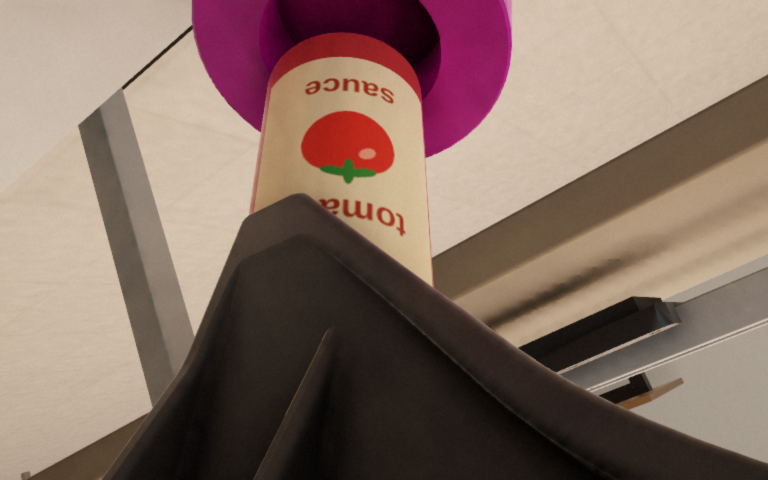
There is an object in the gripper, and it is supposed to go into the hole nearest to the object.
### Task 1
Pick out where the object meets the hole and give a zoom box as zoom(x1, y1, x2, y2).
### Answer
zoom(200, 0, 530, 330)
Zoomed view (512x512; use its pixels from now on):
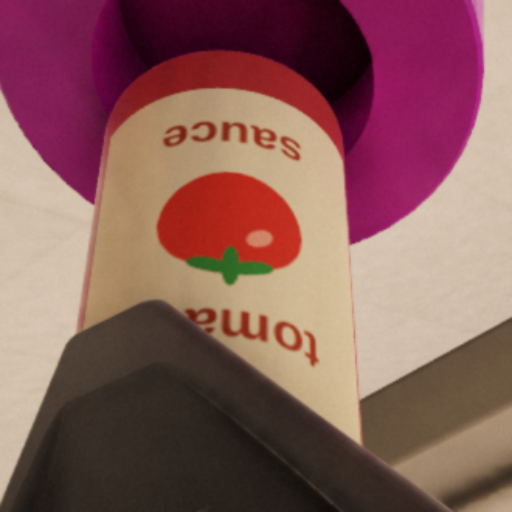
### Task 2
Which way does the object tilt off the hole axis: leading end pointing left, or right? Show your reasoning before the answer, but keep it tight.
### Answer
Leading end at [224, 145]
30 mm back along its center line: [217, 314]
If it were straight, that would be at [184, 309]
The difference has a component of 33.7 px right
At about 8.76 px/mm, that's 33.7 / 8.76 = 3.8 mm
Its tail end leans asin(3.8 / 30) = 7° that way, so its leading end points left
Answer: left
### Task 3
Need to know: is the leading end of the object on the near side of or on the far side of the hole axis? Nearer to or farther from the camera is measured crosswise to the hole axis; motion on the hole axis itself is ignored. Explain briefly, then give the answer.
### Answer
Leading end at [224, 145], hole at [231, 82]
Gap along the axis ≈ 2.3 mm
Pushed straight in, it lands at [227, 134]
Its miss has a component of 51.5 px to the far side
Scale that way ≈ 6.23 px/mm
Offset = 51.5 / 6.23 = 8.3 mm
Answer: far side
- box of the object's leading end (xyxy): [106, 44, 342, 231]
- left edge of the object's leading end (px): [107, 123]
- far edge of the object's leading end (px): [203, 229]
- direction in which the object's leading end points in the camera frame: [-0.01, -0.77, 0.63]
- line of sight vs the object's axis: 39°
